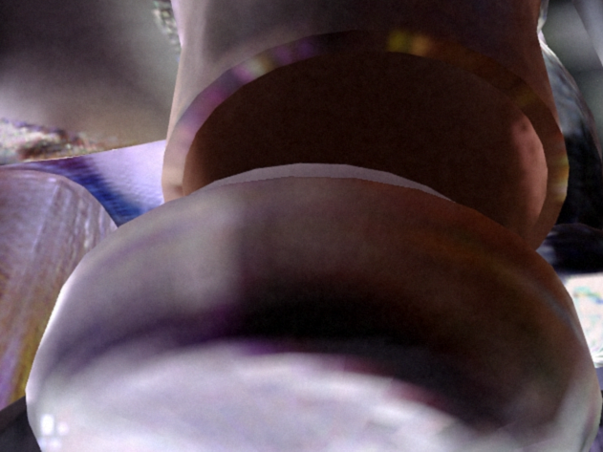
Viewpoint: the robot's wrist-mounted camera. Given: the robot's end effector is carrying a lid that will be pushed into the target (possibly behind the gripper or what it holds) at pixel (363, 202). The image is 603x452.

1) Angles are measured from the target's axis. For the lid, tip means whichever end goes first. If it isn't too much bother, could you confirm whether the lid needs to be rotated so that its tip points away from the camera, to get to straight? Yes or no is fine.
No
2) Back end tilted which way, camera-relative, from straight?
Toward the camera.
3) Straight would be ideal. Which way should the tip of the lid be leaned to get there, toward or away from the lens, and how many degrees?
Toward the lens, 4°
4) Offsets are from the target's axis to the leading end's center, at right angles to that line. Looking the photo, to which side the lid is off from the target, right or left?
Left
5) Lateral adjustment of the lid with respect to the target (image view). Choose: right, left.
Right
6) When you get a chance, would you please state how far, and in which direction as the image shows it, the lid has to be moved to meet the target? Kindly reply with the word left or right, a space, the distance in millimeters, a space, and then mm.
right 8.6 mm
